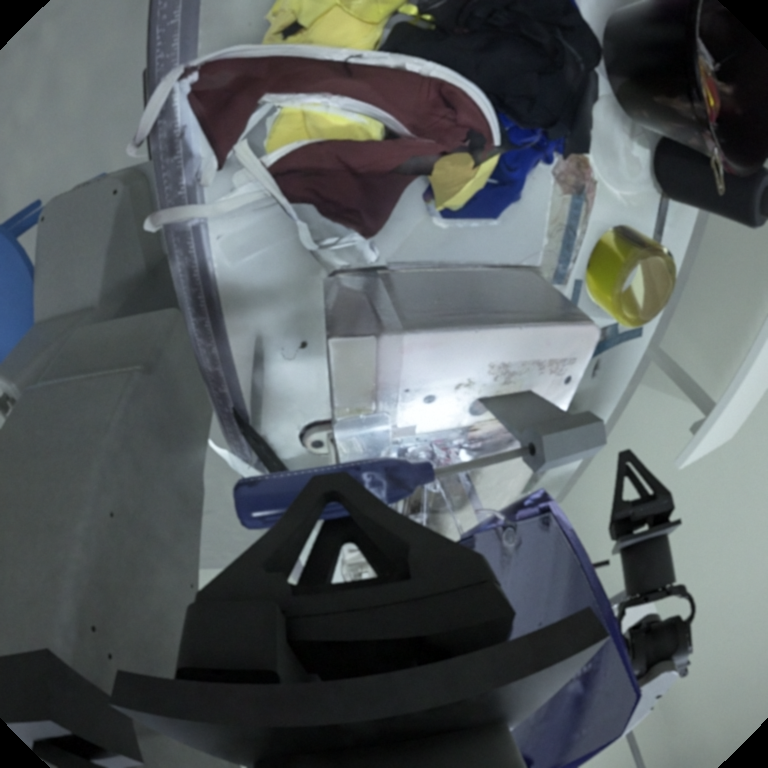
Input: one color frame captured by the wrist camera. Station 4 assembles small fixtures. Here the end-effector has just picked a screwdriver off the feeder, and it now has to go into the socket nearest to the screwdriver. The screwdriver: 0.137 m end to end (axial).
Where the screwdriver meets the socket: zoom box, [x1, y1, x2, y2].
[460, 400, 560, 500]
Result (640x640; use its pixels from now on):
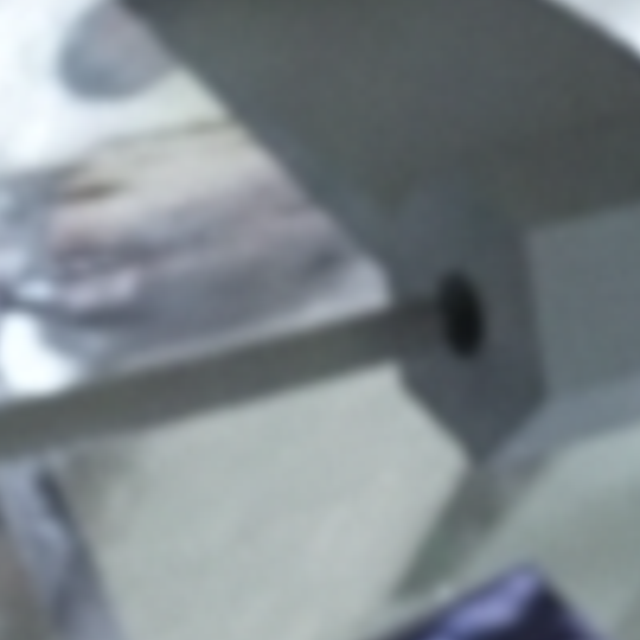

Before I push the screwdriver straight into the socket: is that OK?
Not yet. Swing the screwdriver's rear end 2.4 degrees further from the camera, pivoting on its leading end. Move the screwdriver 2.4 mm nearer to the camera. Then push it straight in.

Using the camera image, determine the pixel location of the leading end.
(429, 323)

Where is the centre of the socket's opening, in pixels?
(459, 315)

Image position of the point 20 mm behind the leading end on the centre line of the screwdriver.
(215, 382)

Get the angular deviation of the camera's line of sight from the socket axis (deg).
57.4

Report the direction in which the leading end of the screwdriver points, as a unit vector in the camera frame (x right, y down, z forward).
[0.96, -0.14, 0.23]

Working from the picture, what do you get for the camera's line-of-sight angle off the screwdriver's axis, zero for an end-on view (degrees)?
55.8

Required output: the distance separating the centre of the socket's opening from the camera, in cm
17.9 cm

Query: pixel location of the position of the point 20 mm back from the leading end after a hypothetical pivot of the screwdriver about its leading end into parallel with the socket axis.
(209, 376)

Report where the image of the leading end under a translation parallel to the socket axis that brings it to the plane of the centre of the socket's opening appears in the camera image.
(444, 319)
